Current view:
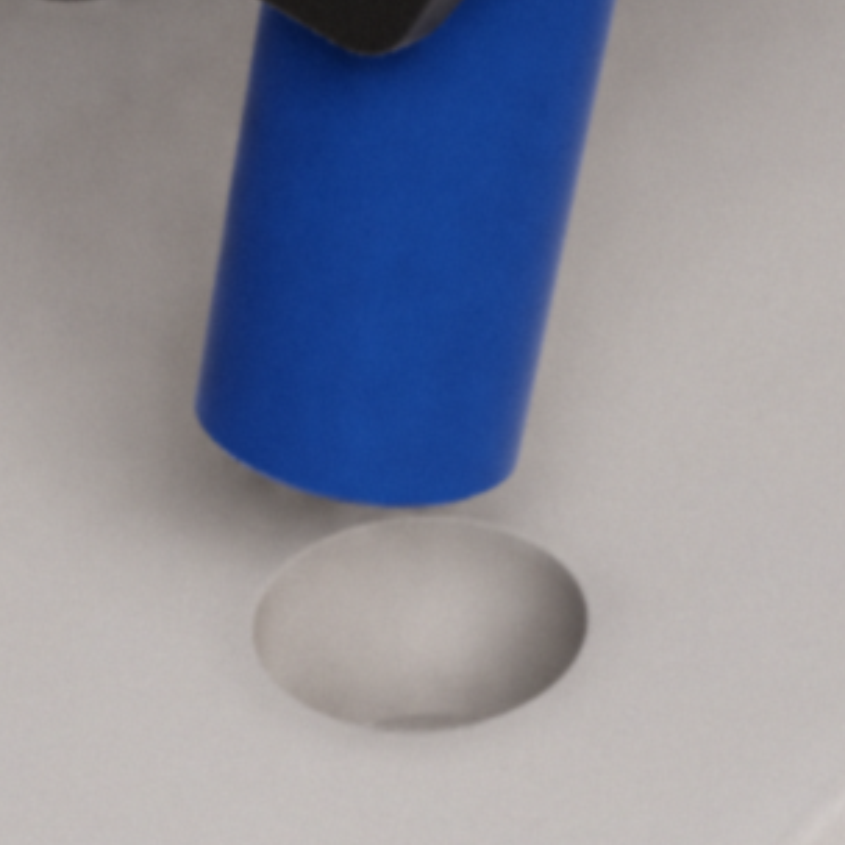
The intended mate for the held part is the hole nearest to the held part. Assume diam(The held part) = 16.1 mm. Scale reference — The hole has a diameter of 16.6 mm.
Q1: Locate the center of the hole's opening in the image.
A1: (418, 618)
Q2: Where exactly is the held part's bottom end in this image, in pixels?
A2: (354, 433)
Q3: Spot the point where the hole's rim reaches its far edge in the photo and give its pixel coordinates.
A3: (410, 516)
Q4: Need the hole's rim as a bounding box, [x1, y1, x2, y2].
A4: [255, 517, 583, 725]
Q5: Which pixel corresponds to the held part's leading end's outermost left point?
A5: (192, 410)
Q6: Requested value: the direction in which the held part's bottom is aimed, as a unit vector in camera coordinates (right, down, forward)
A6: [-0.12, 0.89, 0.45]
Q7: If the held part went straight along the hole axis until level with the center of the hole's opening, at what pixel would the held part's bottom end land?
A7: (369, 623)
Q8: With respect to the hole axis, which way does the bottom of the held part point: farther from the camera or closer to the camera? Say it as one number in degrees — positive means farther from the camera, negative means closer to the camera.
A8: -10.0
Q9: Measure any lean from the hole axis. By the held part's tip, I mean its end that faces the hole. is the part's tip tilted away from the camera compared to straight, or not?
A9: no
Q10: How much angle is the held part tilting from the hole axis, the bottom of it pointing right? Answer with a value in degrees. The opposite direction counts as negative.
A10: -13.4
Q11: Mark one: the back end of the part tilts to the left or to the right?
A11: right
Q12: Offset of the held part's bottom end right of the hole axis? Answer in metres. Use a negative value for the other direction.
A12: -0.0025
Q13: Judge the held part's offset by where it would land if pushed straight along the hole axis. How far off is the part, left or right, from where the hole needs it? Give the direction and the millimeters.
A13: 2.5 mm left
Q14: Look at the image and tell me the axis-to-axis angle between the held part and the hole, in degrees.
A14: 16.7 degrees
